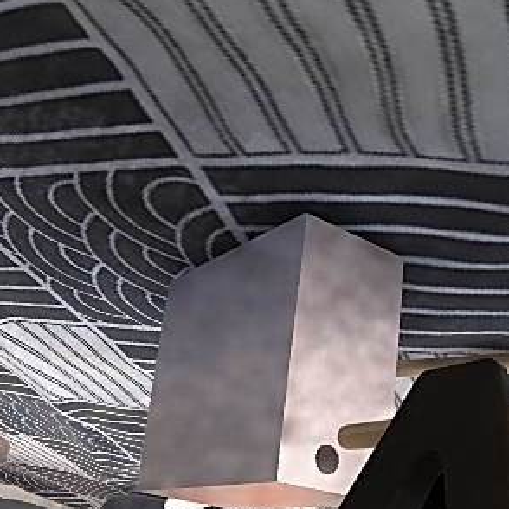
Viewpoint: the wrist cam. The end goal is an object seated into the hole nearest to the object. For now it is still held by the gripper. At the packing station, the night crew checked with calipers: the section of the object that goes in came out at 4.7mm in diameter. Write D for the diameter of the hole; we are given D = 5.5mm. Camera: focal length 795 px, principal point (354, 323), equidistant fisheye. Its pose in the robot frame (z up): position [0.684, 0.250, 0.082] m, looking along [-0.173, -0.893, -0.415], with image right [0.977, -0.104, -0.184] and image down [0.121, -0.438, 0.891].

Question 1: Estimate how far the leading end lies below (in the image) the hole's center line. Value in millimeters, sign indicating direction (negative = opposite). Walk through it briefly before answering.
Leading end at (344, 437), hole at (327, 459)
Gap along the axis ≈ 7.7 mm
Pushed straight in, it lands at (316, 441)
Its miss has a component of 18.9 px toward the top of the picture
Scale that way ≈ 5.62 px/mm
Offset = 18.9 / 5.62 = 3.4 mm
So: -3.4
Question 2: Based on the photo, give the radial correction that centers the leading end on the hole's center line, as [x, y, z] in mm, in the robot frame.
[2.1, -2.4, 2.3]
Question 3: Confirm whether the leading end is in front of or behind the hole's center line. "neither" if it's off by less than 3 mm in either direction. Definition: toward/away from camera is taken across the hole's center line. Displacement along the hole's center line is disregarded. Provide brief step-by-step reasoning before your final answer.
Leading end at (344, 437), hole at (327, 459)
Gap along the axis ≈ 7.7 mm
Pushed straight in, it lands at (316, 441)
Its miss has a component of 8.6 px toward the viewer
Scale that way ≈ 4.37 px/mm
Offset = 8.6 / 4.37 = 2.0 mm
So: neither
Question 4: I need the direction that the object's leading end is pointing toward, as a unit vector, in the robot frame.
[-0.76, -0.65, -0.02]
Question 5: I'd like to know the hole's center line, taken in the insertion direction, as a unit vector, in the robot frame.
[-0.74, -0.67, 0.00]
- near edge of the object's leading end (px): (334, 439)
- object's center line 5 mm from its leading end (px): (364, 435)
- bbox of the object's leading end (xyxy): [334, 425, 353, 450]
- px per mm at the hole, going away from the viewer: 4.3
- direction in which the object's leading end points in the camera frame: [-0.68, 0.17, 0.72]
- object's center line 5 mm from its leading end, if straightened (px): (364, 434)
